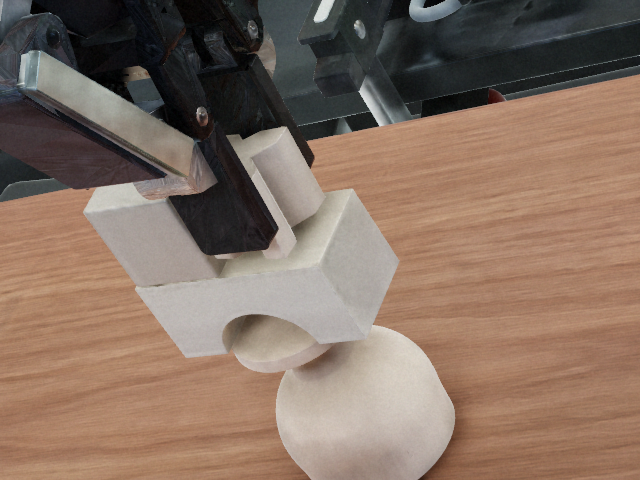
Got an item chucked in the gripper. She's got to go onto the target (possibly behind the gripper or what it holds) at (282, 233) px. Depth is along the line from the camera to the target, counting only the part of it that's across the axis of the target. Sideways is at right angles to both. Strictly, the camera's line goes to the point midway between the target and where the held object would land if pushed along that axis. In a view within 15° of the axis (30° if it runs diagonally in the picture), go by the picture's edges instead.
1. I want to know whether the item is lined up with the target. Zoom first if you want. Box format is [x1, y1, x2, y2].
[130, 80, 390, 340]
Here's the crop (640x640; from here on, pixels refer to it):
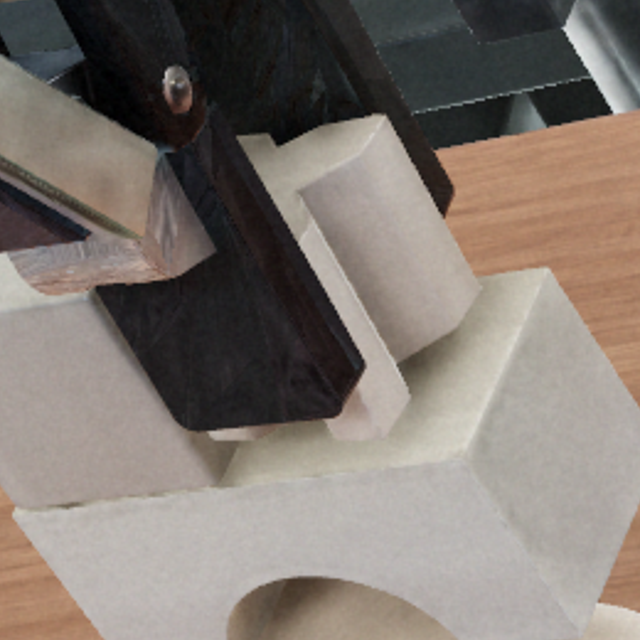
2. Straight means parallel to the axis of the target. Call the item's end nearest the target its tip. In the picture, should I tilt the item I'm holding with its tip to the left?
No
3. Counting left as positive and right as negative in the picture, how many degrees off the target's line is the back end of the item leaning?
-3°
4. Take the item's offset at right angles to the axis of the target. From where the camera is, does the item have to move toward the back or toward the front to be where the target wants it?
back
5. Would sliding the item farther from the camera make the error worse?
No
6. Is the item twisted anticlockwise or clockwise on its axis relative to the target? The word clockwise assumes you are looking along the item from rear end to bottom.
clockwise
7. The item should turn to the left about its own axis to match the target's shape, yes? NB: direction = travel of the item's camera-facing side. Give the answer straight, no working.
no
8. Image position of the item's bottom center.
(346, 365)
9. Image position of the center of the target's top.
(374, 377)
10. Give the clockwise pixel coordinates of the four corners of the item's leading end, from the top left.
(309, 291), (485, 288), (385, 441), (208, 441)
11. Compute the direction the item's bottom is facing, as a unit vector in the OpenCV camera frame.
[0.41, 0.73, 0.54]
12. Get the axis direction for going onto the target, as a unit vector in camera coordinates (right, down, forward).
[0.46, 0.70, 0.55]
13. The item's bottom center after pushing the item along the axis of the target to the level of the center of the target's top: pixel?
(367, 396)
